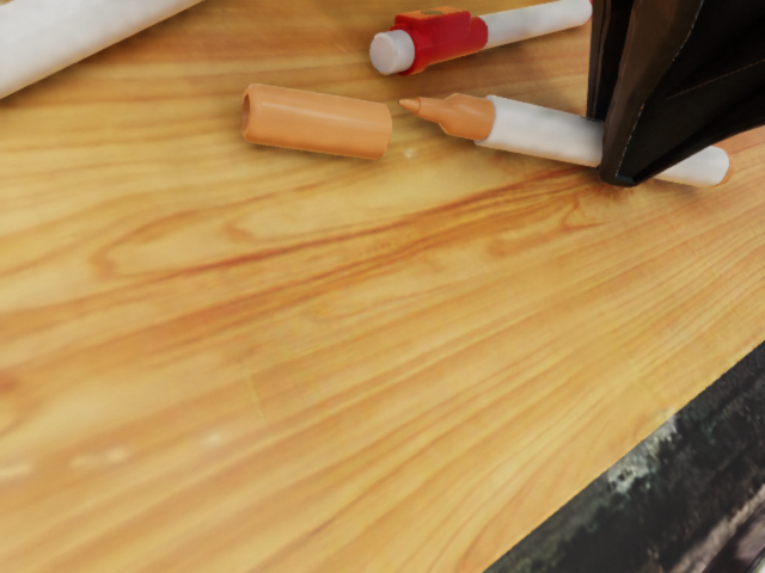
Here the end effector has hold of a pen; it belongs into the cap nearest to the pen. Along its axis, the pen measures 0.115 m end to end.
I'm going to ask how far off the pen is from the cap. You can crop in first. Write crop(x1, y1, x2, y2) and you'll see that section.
crop(330, 0, 540, 210)
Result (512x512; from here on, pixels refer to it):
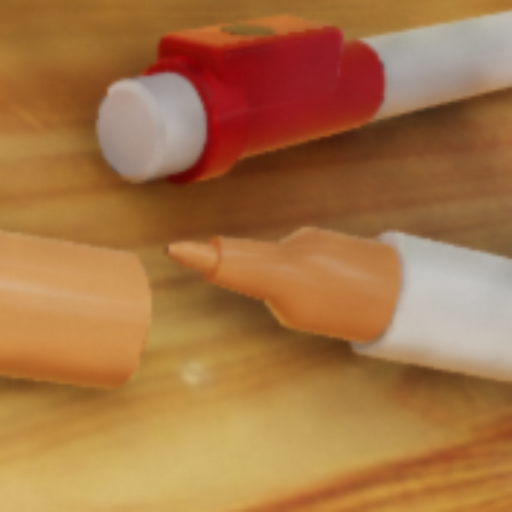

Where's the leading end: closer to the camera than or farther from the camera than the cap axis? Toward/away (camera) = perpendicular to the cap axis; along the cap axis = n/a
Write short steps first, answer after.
Leading end at [166, 249], cap at [123, 322]
Gap along the axis ≈ 5.5 mm
Pushed straight in, it lands at [116, 241]
Its miss has a component of 18.7 px farther from the camera
Scale that way ≈ 4.28 px/mm
Offset = 18.7 / 4.28 = 4.4 mm
Answer: farther

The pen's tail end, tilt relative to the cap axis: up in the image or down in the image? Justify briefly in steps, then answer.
Leading end at [166, 249]
30 mm back along its center line: [419, 302]
If it were straight, that would be at [411, 293]
The difference has a component of 8.7 px down in the image
At about 9.76 px/mm, that's 8.7 / 9.76 = 0.9 mm
Its tail end leans asin(0.9 / 30) = 2° that way, so its leading end points up in the image
Answer: down

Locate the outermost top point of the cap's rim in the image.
[132, 263]

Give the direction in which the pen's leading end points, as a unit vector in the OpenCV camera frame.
[-0.92, -0.06, -0.40]

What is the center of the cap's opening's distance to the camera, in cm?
13.3 cm

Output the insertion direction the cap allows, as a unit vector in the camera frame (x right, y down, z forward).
[-0.90, -0.01, -0.44]

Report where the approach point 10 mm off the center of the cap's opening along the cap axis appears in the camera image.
[214, 335]
